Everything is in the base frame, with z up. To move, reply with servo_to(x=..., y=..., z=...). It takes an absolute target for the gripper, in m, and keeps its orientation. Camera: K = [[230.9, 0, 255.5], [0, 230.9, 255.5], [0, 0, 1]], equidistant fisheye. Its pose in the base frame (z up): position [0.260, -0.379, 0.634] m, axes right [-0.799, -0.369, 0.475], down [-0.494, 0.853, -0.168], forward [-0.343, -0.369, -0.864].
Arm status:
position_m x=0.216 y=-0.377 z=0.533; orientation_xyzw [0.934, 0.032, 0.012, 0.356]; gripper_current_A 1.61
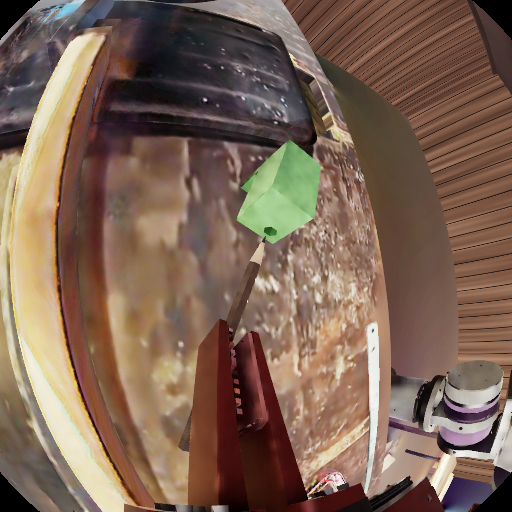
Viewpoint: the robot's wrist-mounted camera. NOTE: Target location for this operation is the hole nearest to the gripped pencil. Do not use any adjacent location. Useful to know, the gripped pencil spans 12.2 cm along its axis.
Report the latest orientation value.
[0.934, 0.032, 0.012, 0.356]

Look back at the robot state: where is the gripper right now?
x=0.216 y=-0.377 z=0.533

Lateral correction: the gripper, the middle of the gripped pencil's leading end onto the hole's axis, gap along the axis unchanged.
servo_to(x=0.214, y=-0.377, z=0.532)
